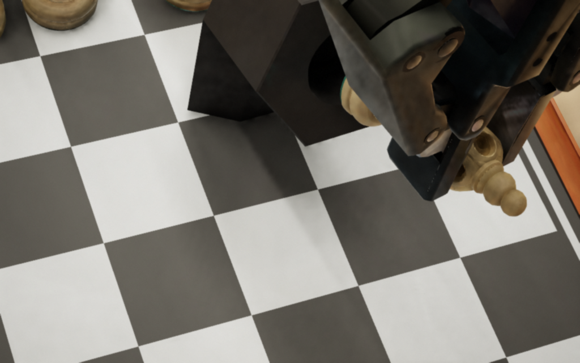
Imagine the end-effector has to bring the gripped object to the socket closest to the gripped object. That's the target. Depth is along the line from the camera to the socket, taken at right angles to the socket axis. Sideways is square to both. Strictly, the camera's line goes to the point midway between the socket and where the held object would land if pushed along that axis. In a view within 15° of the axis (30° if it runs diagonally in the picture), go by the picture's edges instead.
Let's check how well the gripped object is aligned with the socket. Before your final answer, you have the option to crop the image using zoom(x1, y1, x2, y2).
zoom(280, 0, 580, 300)
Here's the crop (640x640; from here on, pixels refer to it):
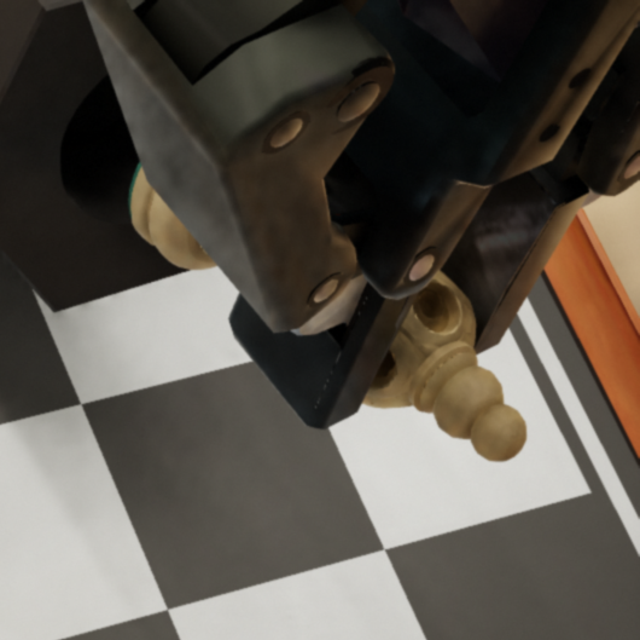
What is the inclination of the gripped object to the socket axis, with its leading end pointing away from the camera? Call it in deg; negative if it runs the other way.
-14.9
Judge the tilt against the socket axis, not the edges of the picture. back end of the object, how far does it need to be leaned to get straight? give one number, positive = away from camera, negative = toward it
-14.9°
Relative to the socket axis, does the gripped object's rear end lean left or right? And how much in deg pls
6.1° right
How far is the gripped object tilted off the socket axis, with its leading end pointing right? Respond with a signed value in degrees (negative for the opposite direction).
-6.1
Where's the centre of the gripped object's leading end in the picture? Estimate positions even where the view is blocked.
(198, 158)
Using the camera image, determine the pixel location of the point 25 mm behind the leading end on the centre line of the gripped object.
(312, 261)
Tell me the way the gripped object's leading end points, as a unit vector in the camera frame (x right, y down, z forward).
[-0.60, -0.61, 0.51]
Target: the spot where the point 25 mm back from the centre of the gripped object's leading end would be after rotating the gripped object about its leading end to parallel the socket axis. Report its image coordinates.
(280, 253)
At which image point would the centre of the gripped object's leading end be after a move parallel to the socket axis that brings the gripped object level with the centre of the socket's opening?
(170, 125)
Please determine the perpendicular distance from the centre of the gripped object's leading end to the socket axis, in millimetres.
4
